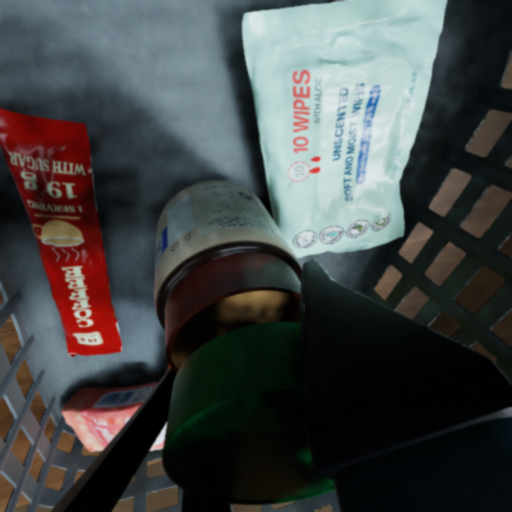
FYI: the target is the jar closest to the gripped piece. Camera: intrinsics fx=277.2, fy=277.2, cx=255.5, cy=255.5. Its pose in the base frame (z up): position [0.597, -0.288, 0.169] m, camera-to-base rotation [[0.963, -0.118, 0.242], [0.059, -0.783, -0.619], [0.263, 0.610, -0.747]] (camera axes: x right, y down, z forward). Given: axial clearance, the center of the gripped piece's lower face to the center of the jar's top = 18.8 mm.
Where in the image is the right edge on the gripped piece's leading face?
(366,373)

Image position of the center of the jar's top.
(246,342)

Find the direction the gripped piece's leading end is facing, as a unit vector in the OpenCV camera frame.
[-0.08, -0.51, 0.85]

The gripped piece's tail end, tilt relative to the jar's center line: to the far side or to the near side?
near side

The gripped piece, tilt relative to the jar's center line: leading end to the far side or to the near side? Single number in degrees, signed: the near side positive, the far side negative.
-10

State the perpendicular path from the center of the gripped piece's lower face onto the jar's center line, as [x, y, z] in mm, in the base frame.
[-4.8, 4.1, 0.0]

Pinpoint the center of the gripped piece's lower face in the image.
(271,392)

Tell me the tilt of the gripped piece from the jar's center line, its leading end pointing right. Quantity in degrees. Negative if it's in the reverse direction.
9

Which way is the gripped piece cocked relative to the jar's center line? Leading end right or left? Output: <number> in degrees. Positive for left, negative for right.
-9

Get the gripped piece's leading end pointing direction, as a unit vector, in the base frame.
[0.19, -0.13, -0.97]

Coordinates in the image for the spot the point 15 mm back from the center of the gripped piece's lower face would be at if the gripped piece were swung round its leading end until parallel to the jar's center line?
(286,439)

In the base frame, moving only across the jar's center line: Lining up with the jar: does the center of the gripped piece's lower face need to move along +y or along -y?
+y

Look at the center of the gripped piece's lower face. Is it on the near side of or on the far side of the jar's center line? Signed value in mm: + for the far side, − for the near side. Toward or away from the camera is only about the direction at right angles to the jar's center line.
5.1

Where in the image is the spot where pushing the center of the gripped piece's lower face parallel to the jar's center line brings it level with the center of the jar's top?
(257,346)

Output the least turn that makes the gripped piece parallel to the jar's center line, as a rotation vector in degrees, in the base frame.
[8, 11, 0]

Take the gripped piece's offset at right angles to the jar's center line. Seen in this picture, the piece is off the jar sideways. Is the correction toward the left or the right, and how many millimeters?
Toward the left, 3.8 mm

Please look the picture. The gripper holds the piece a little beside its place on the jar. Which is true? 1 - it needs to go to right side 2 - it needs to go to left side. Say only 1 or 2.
2
